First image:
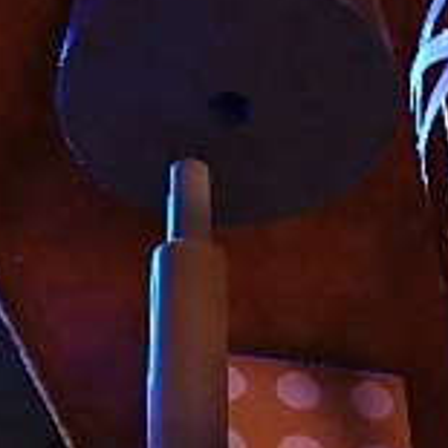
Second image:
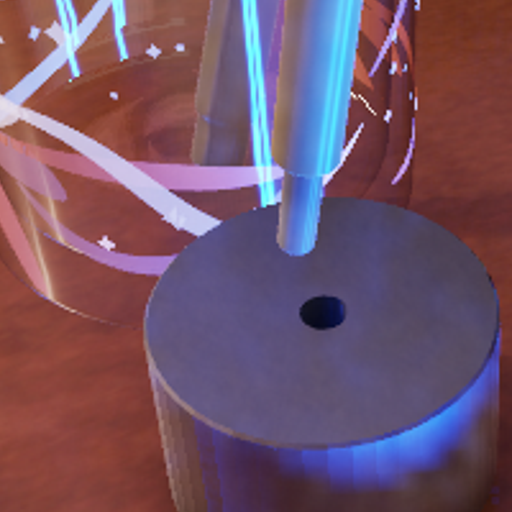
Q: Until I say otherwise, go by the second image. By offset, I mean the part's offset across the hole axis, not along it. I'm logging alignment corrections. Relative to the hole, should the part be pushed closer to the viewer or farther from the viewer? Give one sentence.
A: It should be pushed farther from the viewer.

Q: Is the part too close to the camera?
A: Yes.

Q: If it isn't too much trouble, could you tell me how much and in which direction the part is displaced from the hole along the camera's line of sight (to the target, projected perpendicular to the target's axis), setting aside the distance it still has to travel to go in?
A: 6.2 mm toward the camera

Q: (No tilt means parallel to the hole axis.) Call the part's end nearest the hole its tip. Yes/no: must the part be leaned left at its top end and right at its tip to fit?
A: yes

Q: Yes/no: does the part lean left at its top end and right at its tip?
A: no

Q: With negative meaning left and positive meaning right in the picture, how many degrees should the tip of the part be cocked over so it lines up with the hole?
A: 9°

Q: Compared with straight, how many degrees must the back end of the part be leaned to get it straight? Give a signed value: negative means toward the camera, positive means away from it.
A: -3°

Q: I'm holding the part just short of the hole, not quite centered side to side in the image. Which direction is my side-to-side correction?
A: Rightward.
